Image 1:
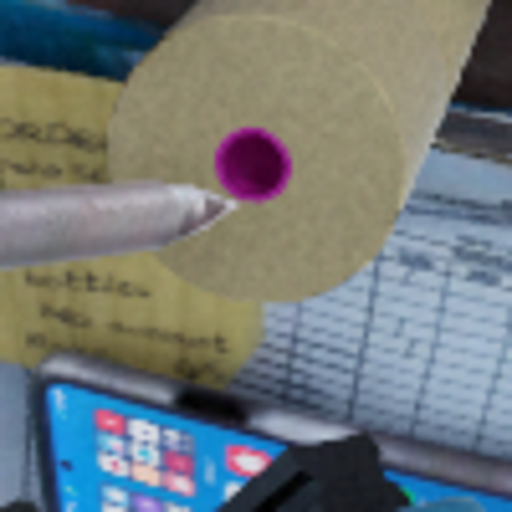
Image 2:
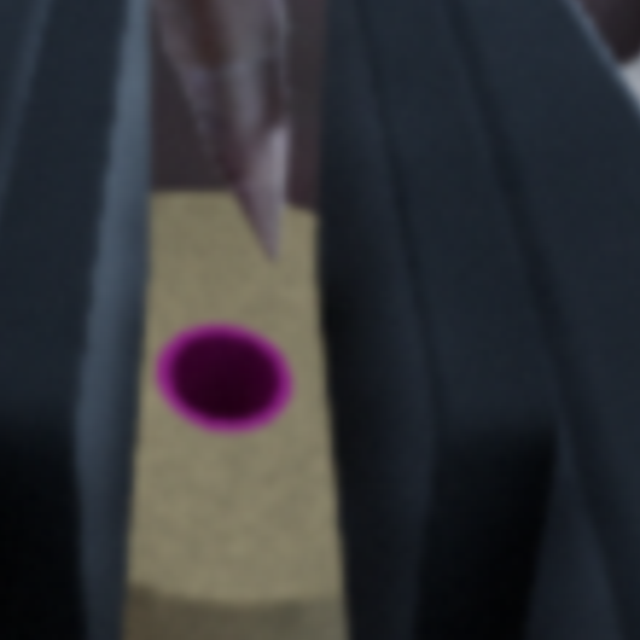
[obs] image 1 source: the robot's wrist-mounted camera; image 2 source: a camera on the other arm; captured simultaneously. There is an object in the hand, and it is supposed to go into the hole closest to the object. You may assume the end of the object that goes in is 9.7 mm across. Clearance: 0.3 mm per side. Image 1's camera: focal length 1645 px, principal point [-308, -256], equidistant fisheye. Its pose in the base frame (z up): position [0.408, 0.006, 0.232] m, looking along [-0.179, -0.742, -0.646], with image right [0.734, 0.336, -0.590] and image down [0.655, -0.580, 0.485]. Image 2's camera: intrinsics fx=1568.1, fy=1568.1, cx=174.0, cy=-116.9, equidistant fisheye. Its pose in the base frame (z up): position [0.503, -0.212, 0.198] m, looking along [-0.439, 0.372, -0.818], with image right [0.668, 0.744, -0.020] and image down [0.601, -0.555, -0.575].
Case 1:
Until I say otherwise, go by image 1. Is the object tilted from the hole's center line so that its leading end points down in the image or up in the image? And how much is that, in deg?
Down, 14°
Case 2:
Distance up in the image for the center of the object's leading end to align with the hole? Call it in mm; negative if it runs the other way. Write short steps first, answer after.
Leading end at [234, 205], hole at [253, 165]
Gap along the axis ≈ 16.7 mm
Pushed straight in, it lands at [263, 163]
Its miss has a component of 3.9 px up in the image
Scale that way ≈ 5.85 px/mm
Offset = 3.9 / 5.85 = 0.7 mm
Answer: -0.7
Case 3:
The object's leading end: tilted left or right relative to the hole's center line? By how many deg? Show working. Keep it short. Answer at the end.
Leading end at [234, 205]
30 mm back along its center line: [111, 219]
If it were straight, that would be at [172, 293]
The difference has a component of 75.7 px left
At about 7.22 px/mm, that's 75.7 / 7.22 = 10.5 mm
Its back end leans asin(10.5 / 30) = 20° that way, so its leading end points right
Answer: Right, 20°
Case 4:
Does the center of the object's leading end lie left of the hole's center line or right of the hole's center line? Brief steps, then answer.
Leading end at [234, 205], hole at [253, 165]
Gap along the axis ≈ 16.7 mm
Pushed straight in, it lands at [263, 163]
Its miss has a component of 10.2 px right
Scale that way ≈ 6.16 px/mm
Offset = 10.2 / 6.16 = 1.7 mm
Answer: Right
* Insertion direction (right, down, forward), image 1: [0.55, -0.15, 0.82]
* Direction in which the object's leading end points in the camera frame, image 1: [0.79, 0.14, 0.59]
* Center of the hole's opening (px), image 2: [224, 376]
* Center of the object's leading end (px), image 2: [273, 257]
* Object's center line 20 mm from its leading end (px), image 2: [229, 48]
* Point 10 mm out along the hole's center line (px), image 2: [241, 309]
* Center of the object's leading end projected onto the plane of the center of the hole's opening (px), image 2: [243, 374]
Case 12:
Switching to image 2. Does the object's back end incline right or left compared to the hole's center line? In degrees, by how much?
Left, 22°
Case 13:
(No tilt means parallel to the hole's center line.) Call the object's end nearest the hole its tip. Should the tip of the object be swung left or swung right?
It should be swung left.
